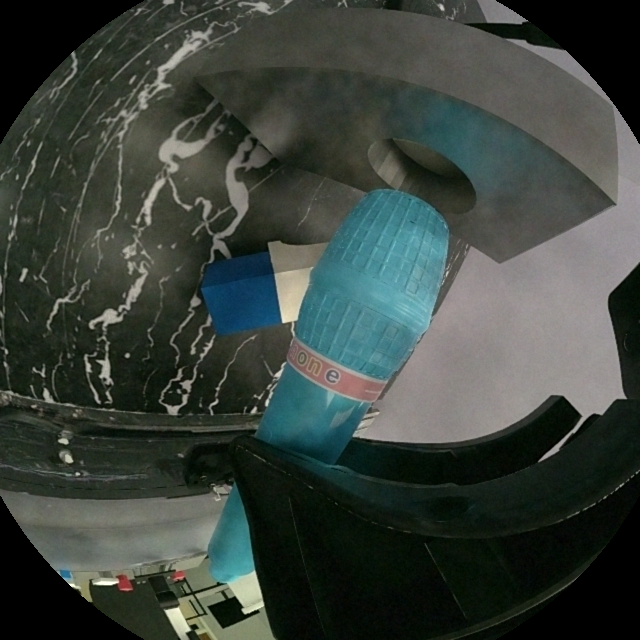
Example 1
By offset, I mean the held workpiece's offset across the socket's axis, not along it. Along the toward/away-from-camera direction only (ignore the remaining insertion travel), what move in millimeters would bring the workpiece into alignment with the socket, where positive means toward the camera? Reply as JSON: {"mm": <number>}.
{"mm": 8}

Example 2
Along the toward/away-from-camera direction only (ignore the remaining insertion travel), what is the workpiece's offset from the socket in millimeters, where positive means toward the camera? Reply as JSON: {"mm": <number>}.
{"mm": -8}

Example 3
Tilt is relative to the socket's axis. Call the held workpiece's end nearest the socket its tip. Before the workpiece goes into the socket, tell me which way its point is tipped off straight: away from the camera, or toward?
Away

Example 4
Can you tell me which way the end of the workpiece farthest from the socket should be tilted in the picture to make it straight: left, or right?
Left

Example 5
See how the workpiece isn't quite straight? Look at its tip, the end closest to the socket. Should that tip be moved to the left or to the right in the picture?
Right

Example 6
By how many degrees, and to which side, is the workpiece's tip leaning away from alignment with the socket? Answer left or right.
4 degrees, left
